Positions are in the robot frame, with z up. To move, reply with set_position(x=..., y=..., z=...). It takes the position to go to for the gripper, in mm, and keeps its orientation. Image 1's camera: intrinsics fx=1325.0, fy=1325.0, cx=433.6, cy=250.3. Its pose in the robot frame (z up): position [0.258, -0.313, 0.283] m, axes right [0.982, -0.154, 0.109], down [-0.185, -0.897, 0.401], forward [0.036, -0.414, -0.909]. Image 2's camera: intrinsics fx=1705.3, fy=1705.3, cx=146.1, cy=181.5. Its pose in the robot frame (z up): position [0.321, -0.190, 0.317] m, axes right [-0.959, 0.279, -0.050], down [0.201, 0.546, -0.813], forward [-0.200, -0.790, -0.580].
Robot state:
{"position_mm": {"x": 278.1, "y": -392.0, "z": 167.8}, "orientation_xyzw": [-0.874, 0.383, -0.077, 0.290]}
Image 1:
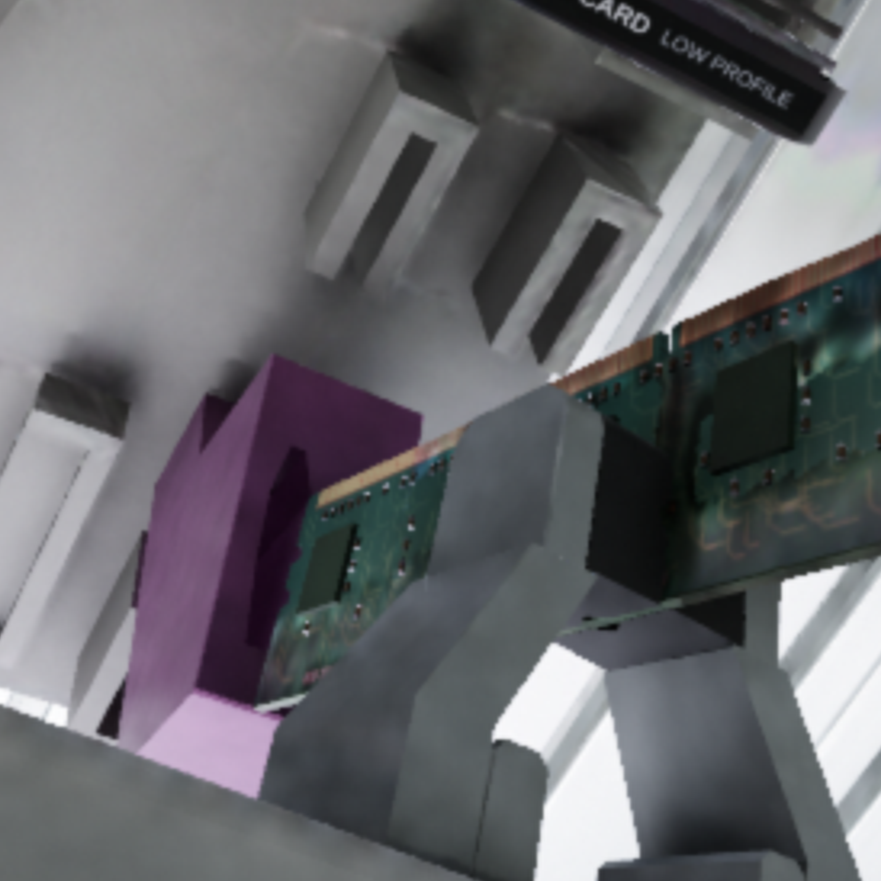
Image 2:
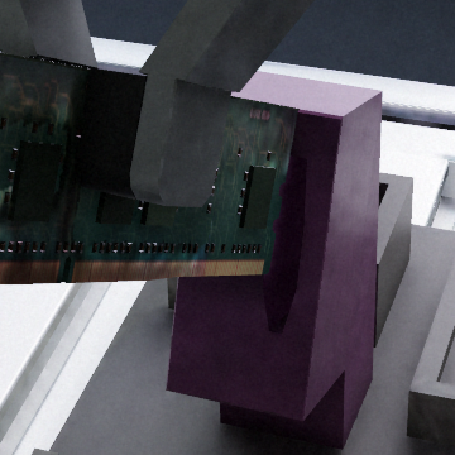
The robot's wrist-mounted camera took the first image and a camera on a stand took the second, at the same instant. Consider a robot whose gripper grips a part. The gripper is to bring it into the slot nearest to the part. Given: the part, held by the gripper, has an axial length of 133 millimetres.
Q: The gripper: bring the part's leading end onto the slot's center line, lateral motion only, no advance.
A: set_position(x=280.2, y=-387.9, z=157.4)

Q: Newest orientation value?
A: [-0.874, 0.383, -0.077, 0.290]
